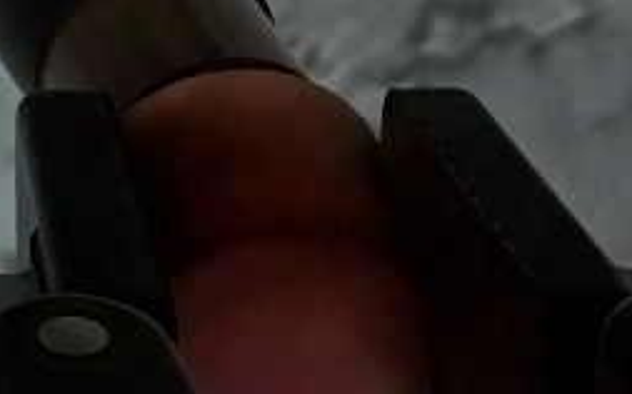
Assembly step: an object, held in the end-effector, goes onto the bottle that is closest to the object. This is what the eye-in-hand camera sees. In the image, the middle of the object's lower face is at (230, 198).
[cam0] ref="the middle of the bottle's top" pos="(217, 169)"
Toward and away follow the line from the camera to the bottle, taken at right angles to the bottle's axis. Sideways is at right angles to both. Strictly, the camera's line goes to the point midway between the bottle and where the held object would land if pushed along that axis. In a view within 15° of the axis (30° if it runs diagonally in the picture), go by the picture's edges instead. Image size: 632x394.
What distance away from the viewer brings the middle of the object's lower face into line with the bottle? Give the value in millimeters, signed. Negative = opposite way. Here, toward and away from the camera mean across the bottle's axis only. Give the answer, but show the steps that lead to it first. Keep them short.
Leading end at (230, 198), bottle at (217, 169)
Gap along the axis ≈ 4.3 mm
Pushed straight on, it lands at (213, 169)
Its miss has a component of 2.5 px toward the viewer
Scale that way ≈ 9.75 px/mm
Offset = 2.5 / 9.75 = 0.3 mm
So: 0.3

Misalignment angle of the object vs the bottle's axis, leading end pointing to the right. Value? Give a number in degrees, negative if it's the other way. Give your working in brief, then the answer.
Leading end at (230, 198)
10 mm back along its center line: (251, 278)
If it were straight, that would be at (273, 271)
The difference has a component of 22.7 px to the left
At about 13.17 px/mm, that's 22.7 / 13.17 = 1.7 mm
Its tail end leans asin(1.7 / 10) = 10° that way, so its leading end points to the right
So: 10

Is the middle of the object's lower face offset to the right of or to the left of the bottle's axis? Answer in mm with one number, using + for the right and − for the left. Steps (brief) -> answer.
Leading end at (230, 198), bottle at (217, 169)
Gap along the axis ≈ 4.3 mm
Pushed straight on, it lands at (213, 169)
Its miss has a component of 3.3 px to the left
Scale that way ≈ 12.2 px/mm
Offset = 3.3 / 12.2 = 0.3 mm
So: -0.3
